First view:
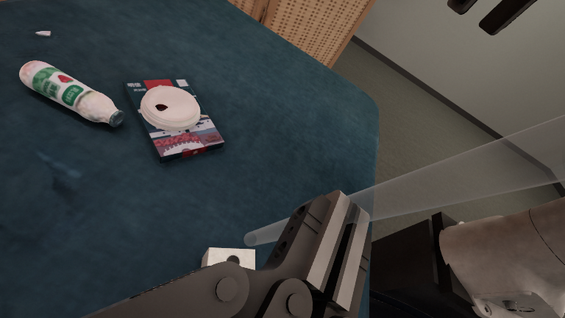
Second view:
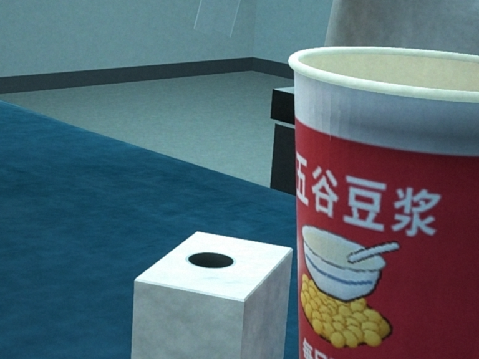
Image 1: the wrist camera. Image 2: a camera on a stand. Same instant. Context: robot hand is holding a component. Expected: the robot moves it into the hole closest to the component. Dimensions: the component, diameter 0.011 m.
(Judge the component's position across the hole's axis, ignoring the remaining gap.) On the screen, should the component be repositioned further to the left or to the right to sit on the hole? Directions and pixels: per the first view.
It should be repositioned further to the right.
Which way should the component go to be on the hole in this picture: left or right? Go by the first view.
right
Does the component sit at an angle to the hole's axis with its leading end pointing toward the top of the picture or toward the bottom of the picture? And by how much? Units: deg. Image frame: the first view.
up, 11°
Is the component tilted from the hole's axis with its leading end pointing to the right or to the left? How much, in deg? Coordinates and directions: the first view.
left, 2°
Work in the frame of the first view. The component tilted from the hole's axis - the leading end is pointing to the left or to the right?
left
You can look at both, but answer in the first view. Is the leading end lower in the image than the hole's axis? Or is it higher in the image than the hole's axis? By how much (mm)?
higher, 2.5 mm
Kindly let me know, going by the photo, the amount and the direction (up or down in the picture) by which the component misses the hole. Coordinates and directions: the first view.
Up, 2.5 mm
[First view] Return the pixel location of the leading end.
(250, 239)
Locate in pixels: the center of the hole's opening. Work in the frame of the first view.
(232, 262)
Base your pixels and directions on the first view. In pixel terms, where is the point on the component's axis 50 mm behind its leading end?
(275, 232)
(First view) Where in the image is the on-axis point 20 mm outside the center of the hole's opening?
(238, 257)
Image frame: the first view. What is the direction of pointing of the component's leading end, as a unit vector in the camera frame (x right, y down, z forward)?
[-0.44, 0.38, 0.81]
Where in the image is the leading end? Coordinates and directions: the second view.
(212, 32)
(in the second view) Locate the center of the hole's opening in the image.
(210, 260)
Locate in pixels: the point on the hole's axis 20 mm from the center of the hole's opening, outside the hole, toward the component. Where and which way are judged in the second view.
(214, 199)
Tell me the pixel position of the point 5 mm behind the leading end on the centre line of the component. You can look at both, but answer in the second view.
(216, 16)
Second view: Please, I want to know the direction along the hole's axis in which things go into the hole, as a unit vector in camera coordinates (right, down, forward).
[-0.07, 0.96, 0.26]
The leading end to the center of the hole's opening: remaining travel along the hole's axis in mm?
71.3 mm
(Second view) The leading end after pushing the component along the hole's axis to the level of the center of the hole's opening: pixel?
(198, 262)
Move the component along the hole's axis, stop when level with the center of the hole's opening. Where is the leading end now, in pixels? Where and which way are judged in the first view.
(229, 259)
